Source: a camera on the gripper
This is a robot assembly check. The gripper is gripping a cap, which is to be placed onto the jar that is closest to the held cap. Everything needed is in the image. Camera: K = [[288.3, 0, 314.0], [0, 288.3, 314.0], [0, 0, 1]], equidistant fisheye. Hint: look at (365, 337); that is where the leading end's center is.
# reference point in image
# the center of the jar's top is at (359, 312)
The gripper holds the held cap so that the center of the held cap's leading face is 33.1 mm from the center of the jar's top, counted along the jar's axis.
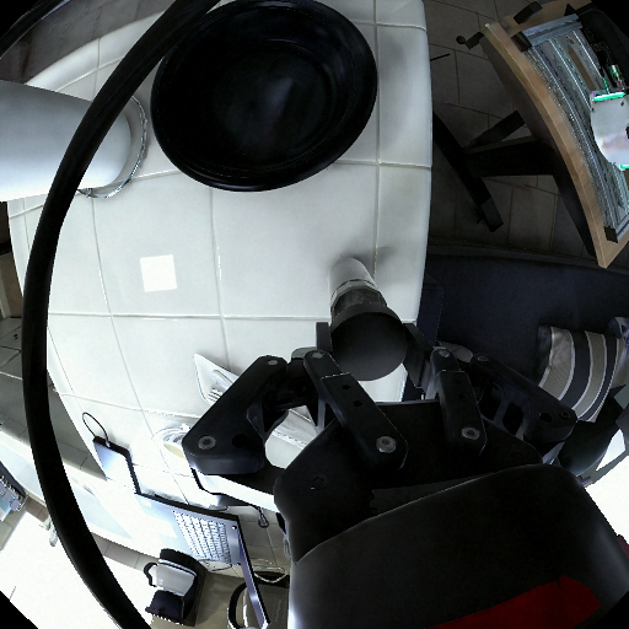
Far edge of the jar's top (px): (366, 337)
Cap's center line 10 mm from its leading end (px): (368, 347)
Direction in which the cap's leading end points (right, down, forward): [0.00, -0.46, 0.89]
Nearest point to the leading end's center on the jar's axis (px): (366, 335)
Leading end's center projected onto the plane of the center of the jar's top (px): (358, 315)
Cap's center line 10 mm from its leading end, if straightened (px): (368, 346)
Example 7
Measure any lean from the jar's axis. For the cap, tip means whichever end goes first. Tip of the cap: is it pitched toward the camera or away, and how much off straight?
Toward, 4°
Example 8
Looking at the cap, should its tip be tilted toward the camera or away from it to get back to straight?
away
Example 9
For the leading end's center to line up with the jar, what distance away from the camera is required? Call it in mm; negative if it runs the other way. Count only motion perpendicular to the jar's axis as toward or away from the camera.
-1.4
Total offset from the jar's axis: 1.7 mm
